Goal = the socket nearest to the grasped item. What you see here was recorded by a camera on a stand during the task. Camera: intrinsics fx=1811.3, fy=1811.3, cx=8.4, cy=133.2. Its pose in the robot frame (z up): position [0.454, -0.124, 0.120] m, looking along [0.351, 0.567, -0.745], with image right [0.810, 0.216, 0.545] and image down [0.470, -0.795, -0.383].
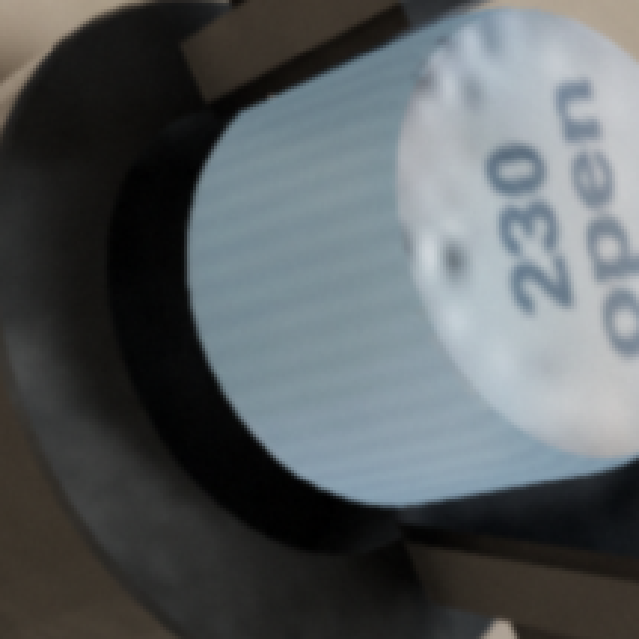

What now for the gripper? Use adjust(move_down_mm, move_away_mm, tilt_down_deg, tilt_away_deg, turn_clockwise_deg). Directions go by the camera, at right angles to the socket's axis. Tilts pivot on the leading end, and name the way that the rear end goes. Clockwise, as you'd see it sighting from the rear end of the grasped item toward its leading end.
adjust(0.3, -4.3, -6, 7, 0)

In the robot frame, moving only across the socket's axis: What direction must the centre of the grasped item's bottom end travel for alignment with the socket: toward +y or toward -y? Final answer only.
-y

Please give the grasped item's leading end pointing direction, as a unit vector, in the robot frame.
[0.01, 0.16, -0.99]

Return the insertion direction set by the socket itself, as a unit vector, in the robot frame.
[0.00, 0.00, -1.00]

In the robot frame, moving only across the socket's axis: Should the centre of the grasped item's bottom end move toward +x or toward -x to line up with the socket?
-x

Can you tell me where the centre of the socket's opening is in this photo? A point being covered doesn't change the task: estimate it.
[295, 321]

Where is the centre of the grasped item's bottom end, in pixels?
[359, 287]

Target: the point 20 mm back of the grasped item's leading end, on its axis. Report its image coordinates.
[548, 233]

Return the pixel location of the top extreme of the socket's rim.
[195, 112]

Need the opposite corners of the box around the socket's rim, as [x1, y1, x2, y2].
[106, 107, 463, 553]

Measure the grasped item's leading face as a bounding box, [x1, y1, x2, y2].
[180, 79, 519, 508]

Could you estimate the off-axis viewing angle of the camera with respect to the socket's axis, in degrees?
47°

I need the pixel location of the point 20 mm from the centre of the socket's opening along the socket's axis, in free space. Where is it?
[485, 233]

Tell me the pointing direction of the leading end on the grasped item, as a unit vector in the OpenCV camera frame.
[-0.49, 0.26, 0.83]

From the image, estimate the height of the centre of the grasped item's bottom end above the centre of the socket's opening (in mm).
3.7 mm

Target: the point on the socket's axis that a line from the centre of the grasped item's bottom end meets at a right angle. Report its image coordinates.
[327, 306]

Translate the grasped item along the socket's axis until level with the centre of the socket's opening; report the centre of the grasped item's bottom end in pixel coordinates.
[327, 302]
